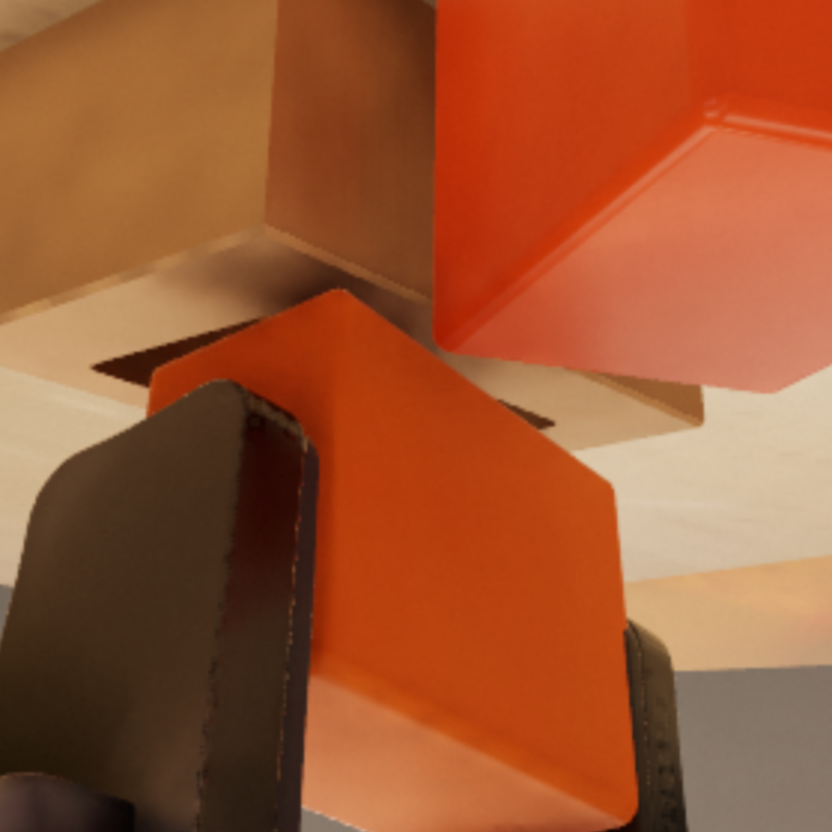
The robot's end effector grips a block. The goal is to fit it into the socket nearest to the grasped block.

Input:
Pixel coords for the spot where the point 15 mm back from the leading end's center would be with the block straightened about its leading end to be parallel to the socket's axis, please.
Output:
[395, 620]
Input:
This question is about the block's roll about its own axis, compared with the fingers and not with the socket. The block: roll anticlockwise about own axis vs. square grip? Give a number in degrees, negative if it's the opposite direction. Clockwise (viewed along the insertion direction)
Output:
-0.7
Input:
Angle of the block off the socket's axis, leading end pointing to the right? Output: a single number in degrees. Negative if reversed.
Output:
1.2
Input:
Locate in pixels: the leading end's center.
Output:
[398, 426]
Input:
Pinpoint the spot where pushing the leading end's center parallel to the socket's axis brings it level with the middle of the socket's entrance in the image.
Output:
[399, 337]
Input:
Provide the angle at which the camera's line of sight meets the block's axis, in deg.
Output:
59.4
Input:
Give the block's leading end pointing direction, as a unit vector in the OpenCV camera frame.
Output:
[0.01, -0.74, 0.67]
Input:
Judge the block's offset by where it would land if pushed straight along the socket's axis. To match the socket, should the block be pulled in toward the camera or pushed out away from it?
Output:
Pushed out
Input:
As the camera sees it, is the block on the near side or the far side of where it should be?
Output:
the near side
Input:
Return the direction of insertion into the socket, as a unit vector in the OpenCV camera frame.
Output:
[0.00, -0.89, 0.46]
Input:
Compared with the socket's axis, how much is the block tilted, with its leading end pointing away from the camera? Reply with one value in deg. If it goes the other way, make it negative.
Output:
14.9
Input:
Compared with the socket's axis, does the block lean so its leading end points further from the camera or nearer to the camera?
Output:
Further
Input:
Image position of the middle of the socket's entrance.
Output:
[338, 398]
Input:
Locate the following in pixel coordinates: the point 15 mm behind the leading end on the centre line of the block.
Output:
[392, 605]
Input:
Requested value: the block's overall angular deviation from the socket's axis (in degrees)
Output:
15.0
